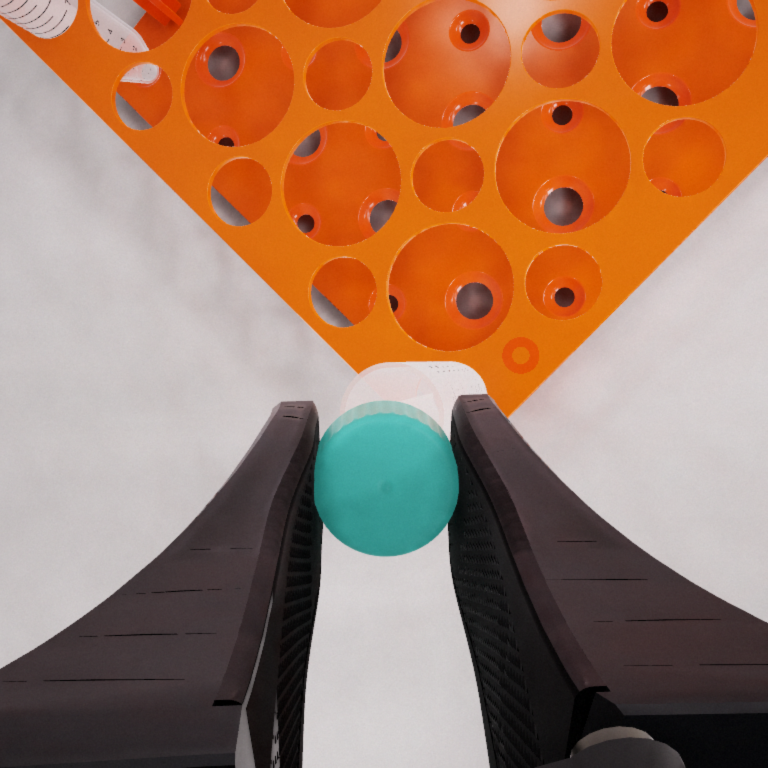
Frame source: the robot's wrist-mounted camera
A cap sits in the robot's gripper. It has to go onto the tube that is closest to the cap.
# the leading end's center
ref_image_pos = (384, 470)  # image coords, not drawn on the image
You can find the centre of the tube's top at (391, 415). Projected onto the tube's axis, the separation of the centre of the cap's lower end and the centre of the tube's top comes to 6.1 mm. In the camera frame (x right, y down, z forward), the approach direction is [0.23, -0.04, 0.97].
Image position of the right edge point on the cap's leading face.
(455, 468)

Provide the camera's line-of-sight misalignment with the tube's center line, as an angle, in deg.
14°

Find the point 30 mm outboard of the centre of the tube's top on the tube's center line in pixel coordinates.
(335, 435)

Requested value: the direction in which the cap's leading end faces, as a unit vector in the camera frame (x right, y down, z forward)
[-0.02, -0.11, 0.99]

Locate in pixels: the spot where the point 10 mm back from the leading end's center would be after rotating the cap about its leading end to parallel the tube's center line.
(367, 481)

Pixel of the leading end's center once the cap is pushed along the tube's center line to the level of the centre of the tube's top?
(393, 464)

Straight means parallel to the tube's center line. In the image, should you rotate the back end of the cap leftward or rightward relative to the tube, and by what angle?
Leftward, 14°

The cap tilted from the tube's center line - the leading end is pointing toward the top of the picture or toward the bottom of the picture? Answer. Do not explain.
Up

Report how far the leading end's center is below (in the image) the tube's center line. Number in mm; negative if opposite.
7.7

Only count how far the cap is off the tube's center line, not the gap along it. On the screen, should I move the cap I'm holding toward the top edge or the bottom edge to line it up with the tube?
top
